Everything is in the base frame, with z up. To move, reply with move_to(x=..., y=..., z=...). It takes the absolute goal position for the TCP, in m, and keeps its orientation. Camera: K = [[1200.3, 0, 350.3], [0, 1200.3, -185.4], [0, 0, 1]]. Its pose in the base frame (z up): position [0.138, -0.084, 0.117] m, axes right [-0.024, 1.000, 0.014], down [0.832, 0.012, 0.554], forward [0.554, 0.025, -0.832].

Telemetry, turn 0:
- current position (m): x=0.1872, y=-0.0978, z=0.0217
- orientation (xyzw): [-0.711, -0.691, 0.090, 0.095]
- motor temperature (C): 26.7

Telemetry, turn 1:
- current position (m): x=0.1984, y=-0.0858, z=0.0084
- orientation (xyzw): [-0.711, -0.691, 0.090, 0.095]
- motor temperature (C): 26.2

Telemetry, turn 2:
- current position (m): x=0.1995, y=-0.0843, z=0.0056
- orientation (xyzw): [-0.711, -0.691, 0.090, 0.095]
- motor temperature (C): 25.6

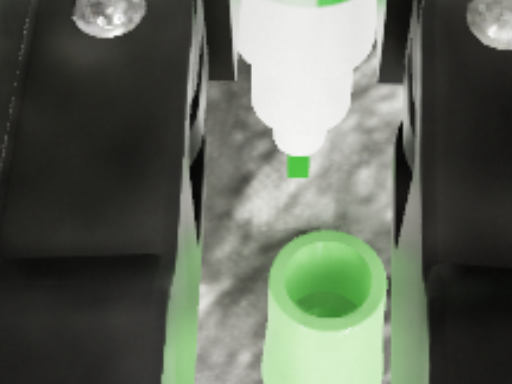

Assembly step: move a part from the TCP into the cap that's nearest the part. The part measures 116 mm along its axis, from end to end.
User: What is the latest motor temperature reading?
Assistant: 25.6 C
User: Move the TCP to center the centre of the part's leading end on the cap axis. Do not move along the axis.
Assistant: move_to(x=0.1997, y=-0.0793, z=0.0009)
